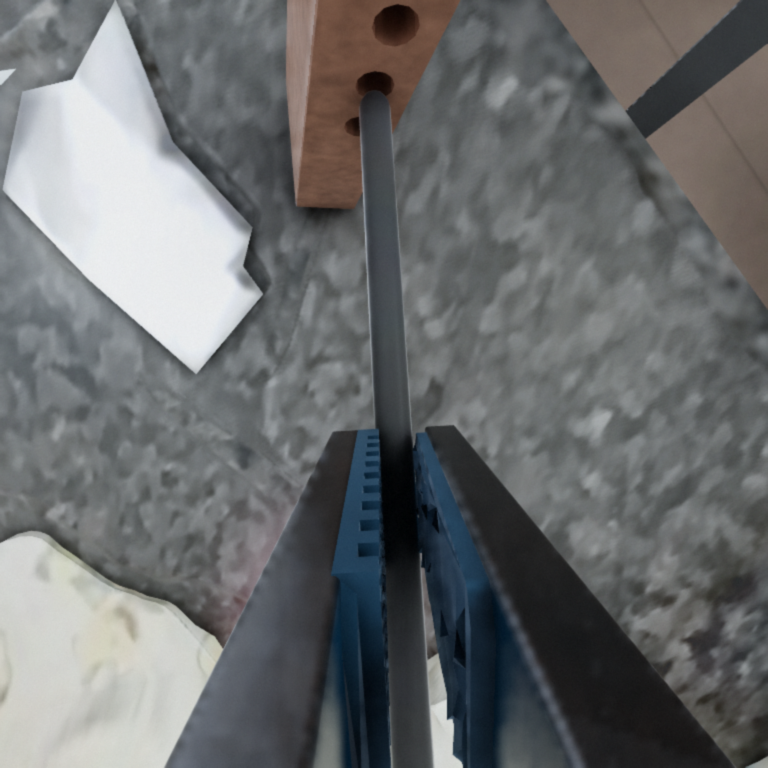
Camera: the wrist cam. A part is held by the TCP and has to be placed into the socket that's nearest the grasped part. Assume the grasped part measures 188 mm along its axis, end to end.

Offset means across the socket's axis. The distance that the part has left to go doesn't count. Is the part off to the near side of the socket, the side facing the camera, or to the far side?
far
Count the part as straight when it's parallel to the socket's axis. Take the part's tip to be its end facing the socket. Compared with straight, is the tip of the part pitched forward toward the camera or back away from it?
The tip is pitched back away from the camera.
